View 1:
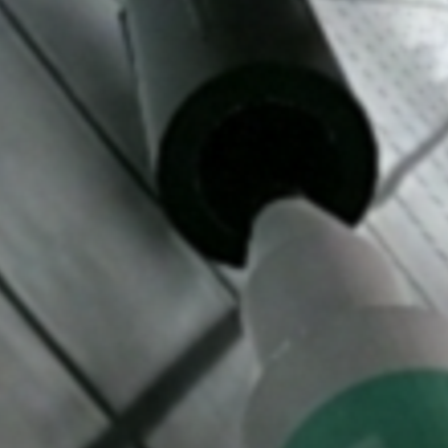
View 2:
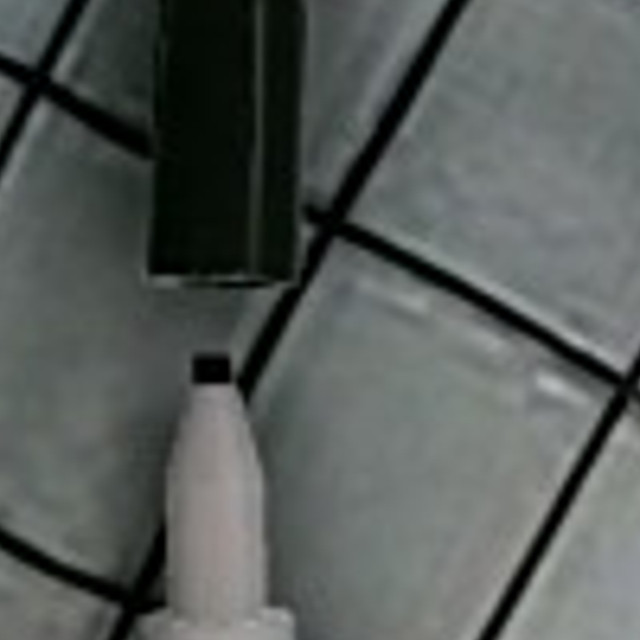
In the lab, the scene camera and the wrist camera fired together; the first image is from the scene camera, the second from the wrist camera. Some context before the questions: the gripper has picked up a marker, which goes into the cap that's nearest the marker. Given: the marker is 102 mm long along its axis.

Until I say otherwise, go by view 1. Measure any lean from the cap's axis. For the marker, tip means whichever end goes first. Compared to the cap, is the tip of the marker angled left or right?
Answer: Left.
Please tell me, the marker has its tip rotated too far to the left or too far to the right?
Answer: Too far to the left.
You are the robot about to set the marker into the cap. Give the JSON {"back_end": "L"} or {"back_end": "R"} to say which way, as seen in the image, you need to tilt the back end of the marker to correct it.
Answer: {"back_end": "L"}
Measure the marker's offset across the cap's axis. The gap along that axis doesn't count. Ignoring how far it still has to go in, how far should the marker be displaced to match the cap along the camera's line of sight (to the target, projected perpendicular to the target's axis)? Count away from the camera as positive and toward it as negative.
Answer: +0.7 mm
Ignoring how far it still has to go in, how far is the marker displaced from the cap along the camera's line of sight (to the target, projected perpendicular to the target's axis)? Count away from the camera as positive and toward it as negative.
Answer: -0.7 mm
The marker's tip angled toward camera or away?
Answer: toward
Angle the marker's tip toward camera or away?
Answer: away
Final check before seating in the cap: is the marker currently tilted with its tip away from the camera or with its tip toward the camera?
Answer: It is tilted with its tip 2.6° toward the camera.
